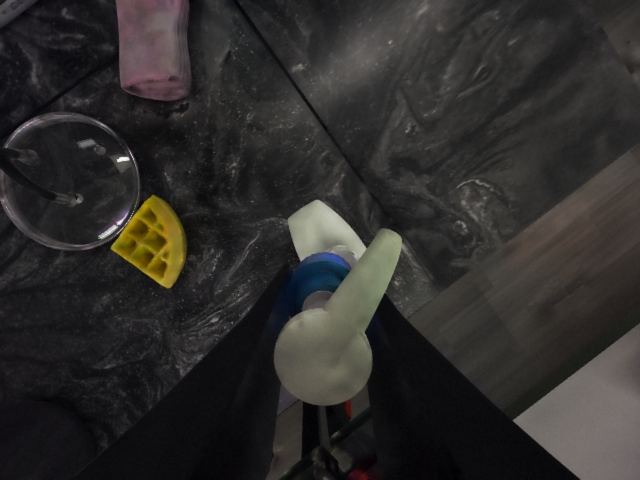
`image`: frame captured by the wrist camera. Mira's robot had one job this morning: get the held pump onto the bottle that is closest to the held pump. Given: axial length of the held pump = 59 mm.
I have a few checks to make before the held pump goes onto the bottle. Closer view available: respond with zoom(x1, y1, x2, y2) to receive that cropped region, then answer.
zoom(180, 230, 370, 420)
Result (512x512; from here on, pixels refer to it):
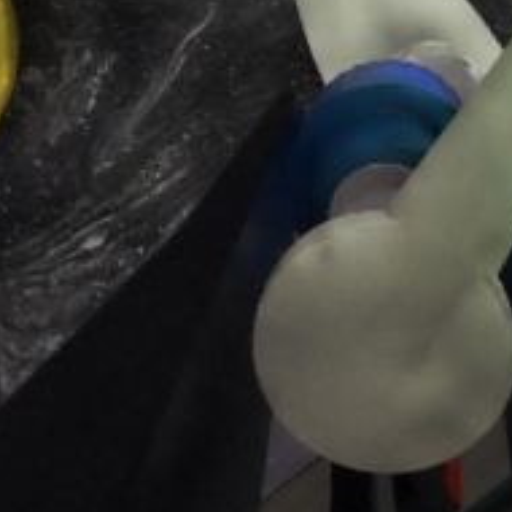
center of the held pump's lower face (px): (387, 141)
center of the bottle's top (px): (435, 101)
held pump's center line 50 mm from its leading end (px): (386, 293)
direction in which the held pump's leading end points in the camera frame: [0.02, -0.10, 0.99]
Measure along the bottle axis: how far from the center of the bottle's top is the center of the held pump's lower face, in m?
Unclear when looking along the axis: roughly 0.0230 to 0.0380 m. A side view would help.
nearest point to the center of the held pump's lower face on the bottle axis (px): (463, 134)
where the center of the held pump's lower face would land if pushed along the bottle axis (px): (378, 107)
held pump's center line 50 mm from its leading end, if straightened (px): (421, 266)
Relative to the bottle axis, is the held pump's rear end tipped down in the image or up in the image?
down
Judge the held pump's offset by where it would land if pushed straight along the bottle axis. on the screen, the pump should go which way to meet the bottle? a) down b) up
b
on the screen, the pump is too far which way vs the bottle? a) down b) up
a
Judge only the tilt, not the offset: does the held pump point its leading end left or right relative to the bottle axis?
right
